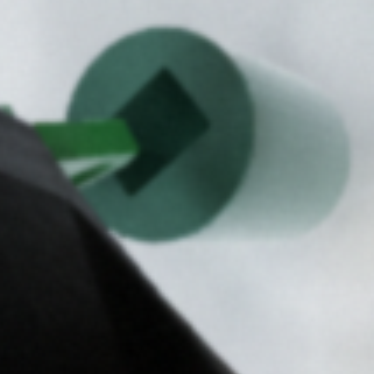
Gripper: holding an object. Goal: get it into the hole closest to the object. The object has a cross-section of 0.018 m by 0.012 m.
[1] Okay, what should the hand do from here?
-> Tilt the object's tail end 7 degrees up in the image and 9 degrees away from the camera, pivoting on its leading end. Turn it 13 degrees counterclockwise, as seen from its tail end. Shift the object 5.9 mm up in the image and 1.4 mm away from the camera. Then slide it straight in.
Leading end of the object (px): [102, 157]
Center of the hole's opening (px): [147, 132]
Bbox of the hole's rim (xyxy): [90, 64, 213, 199]
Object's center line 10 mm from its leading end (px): [72, 161]
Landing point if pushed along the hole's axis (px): [148, 164]
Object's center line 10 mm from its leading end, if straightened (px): [66, 151]
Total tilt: 12 degrees
